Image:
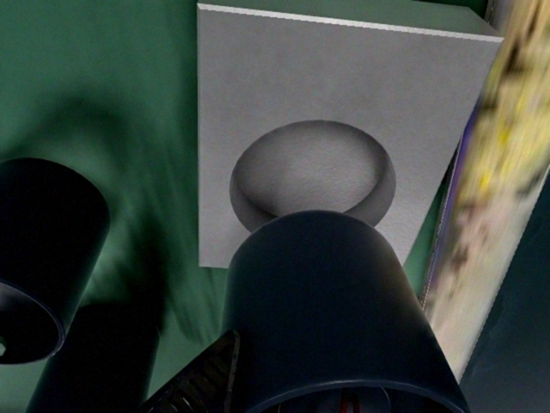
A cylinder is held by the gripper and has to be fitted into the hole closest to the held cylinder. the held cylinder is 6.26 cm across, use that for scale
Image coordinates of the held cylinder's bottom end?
(311, 281)
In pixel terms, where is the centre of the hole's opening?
(312, 193)
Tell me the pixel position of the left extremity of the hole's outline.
(230, 202)
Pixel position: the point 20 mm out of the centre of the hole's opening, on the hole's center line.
(316, 227)
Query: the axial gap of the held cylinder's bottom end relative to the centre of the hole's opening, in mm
32.4
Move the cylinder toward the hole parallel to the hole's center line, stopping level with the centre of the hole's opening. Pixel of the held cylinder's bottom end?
(306, 222)
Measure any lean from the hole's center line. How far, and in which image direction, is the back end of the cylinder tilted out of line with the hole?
3.0° to the right
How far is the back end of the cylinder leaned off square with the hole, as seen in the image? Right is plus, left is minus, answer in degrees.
3.0°
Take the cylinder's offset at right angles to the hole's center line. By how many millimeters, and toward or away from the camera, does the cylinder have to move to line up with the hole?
14.9 mm toward the camera.
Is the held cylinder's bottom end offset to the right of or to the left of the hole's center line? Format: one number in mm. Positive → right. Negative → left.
-3.5
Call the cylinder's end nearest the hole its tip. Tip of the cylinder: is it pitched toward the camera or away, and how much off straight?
Away, 10.8°
